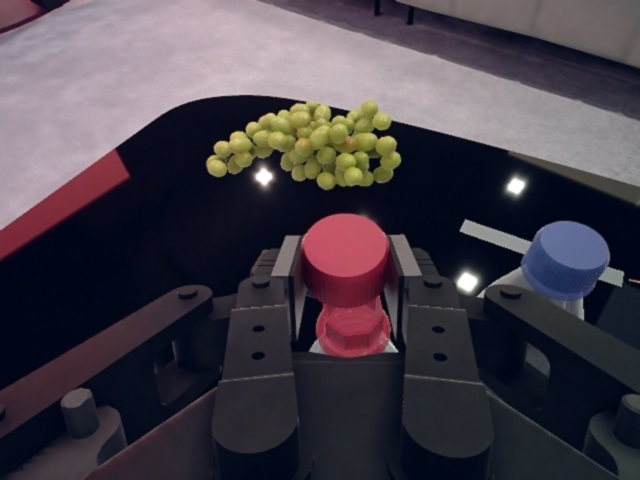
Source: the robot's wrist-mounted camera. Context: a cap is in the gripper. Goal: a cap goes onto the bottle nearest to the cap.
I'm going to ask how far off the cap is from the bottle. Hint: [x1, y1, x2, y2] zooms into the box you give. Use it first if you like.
[270, 220, 420, 370]
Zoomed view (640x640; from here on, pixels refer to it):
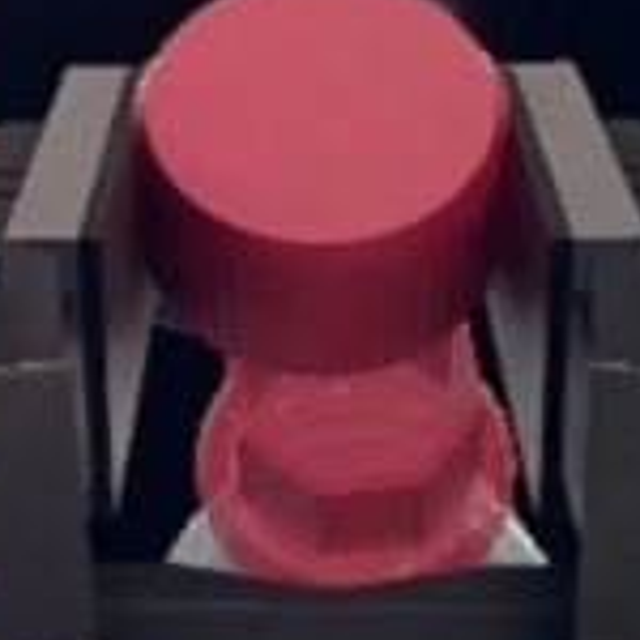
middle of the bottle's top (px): (352, 378)
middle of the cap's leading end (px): (320, 221)
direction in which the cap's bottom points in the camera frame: [0.05, 0.64, 0.76]
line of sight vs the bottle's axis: 31°
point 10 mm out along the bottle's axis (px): (351, 320)
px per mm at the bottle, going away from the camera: 9.3
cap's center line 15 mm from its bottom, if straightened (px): (316, 109)
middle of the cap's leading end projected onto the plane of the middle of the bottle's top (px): (326, 373)

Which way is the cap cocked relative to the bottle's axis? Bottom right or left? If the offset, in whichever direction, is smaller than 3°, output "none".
none

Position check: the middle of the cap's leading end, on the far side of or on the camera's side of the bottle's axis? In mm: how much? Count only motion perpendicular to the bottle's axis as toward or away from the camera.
far side, 1 mm
